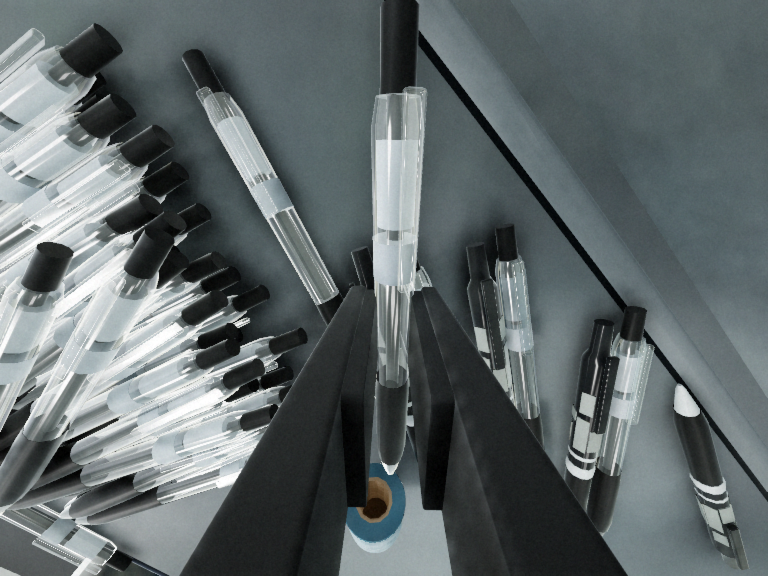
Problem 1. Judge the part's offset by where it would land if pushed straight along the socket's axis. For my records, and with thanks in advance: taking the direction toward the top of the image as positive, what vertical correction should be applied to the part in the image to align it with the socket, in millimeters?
-8 mm
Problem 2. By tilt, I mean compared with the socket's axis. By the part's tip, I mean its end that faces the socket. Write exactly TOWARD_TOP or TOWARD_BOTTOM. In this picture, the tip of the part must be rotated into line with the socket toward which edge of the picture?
TOWARD_TOP
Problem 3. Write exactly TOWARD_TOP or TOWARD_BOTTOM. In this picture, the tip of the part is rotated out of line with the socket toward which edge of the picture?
TOWARD_BOTTOM
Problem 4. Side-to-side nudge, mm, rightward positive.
-7 mm
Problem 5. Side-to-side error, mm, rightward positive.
7 mm
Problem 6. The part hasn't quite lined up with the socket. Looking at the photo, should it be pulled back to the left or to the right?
It should be pulled back to the left.
